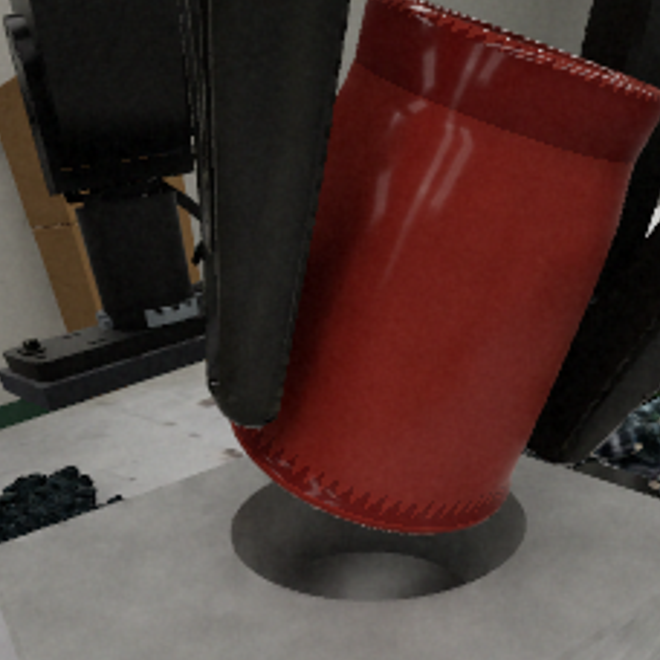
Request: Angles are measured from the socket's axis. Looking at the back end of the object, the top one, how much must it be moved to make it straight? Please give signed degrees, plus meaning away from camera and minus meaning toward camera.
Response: +8°

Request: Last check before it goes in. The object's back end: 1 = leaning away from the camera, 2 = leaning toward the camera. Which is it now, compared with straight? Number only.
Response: 2

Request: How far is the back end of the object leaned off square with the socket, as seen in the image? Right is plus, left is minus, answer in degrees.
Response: 19°
